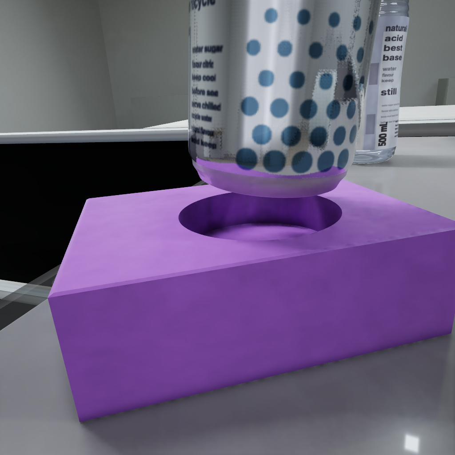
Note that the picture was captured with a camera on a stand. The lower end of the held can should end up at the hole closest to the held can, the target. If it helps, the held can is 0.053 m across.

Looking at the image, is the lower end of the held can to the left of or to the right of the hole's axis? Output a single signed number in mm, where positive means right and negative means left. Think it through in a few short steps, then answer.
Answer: Bottom at (267, 178), hole at (258, 210)
Gap along the axis ≈ 11.0 mm
Pushed straight in, it lands at (267, 210)
Its miss has a component of 9.1 px right
Scale that way ≈ 2.9 px/mm
Offset = 9.1 / 2.9 = 3.1 mm
So: 3.1
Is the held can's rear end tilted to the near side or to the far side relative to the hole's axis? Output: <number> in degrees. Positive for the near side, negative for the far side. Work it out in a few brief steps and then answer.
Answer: If it were straight, the held can would be seen about 77° from end-on
It's seen about 76° from end-on
Its rear end leans 77 - 76 = 1° to the near side, so its bottom points to the far side
So: 1
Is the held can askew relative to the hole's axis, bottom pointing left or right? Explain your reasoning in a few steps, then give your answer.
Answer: Bottom at (267, 178)
50 mm back along its center line: (281, 8)
If it were straight, that would be at (263, 9)
The difference has a component of 18.3 px right
At about 3.51 px/mm, that's 18.3 / 3.51 = 5.2 mm
Its rear end leans asin(5.2 / 50) = 6° that way, so its bottom points left
So: left
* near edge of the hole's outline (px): (258, 240)
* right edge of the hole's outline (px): (340, 207)
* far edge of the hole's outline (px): (258, 190)
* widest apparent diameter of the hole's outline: 164 px
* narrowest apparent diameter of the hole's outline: 50 px
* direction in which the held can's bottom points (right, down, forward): [-0.05, 0.93, 0.37]
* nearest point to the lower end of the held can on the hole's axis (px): (257, 179)
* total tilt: 6°
